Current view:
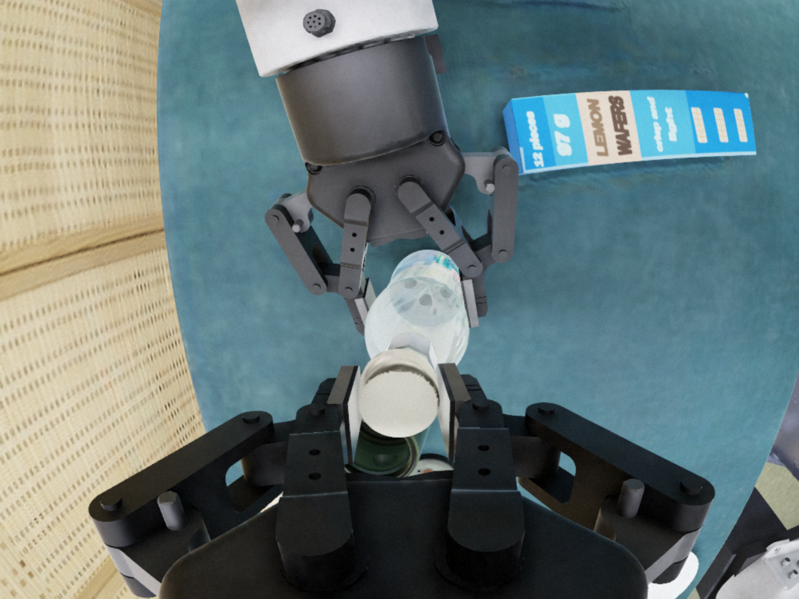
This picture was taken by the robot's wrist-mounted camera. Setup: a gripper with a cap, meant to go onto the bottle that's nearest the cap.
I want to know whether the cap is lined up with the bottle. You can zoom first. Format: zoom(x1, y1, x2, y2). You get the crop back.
zoom(320, 300, 460, 440)
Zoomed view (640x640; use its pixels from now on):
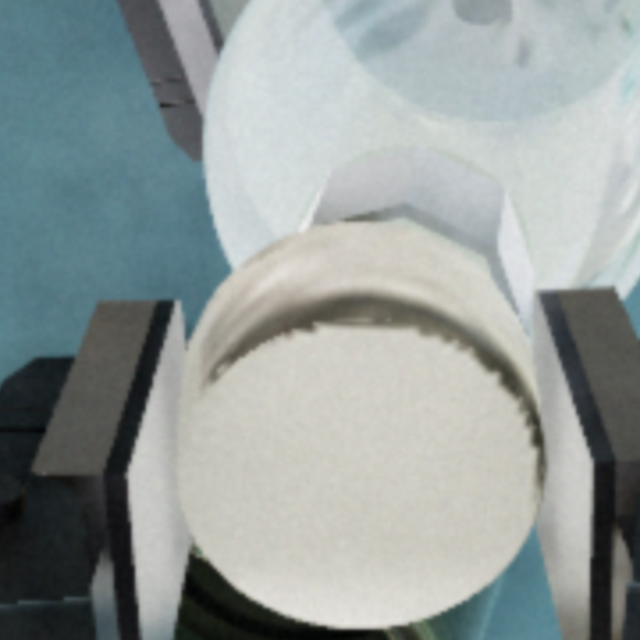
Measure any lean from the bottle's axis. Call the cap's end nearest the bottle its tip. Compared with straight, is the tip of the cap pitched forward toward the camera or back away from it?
The tip is pitched back away from the camera.
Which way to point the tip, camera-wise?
Toward the camera.
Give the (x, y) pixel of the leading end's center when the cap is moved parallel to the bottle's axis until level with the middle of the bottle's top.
(379, 298)
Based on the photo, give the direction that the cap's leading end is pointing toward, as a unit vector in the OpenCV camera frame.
[-0.02, -0.27, 0.96]
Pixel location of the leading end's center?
(358, 374)
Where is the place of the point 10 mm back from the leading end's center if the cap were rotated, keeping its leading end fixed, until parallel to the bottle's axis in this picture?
(342, 429)
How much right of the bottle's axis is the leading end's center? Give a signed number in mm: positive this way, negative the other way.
-2.2
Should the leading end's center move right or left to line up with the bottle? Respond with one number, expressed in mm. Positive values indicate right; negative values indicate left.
2.2
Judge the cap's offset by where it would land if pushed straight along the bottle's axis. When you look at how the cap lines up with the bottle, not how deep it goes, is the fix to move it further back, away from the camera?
Yes
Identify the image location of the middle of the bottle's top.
(396, 324)
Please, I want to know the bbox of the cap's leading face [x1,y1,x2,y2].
[190, 219, 525, 517]
